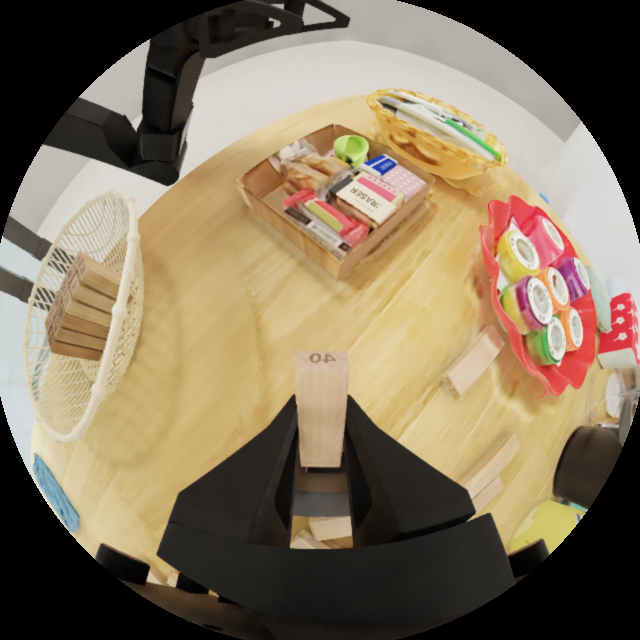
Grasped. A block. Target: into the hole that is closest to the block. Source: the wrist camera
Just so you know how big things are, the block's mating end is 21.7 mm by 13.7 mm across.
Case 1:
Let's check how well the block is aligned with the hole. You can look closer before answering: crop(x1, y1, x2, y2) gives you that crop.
crop(250, 330, 420, 500)
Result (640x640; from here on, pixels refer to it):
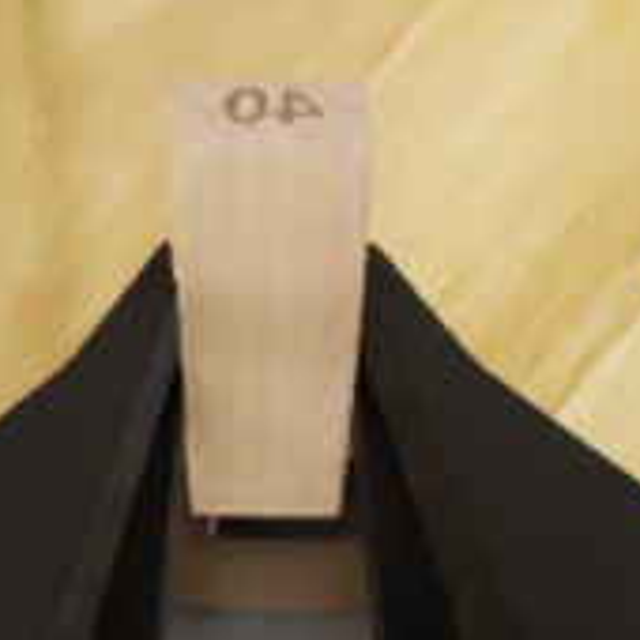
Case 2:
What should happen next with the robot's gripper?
Tilt the block's rear end 7.9° to the far side, pivoting on its leading end. Shift the block 4.8 mm right. Then guide it straight in.
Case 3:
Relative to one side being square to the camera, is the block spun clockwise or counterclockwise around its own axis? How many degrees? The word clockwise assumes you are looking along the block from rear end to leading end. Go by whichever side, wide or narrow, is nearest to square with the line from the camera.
0.3° clockwise
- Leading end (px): x=266, y=484
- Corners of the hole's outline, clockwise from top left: x=216, y=456, x=377, y=457, x=388, y=536, x=208, y=536
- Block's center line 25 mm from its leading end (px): x=267, y=375
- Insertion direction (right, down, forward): [0.00, 0.98, 0.18]
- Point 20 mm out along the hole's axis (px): x=301, y=402
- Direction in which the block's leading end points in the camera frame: [-0.01, 0.95, 0.31]
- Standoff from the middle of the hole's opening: 3.8 mm
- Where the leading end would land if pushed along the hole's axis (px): x=266, y=500
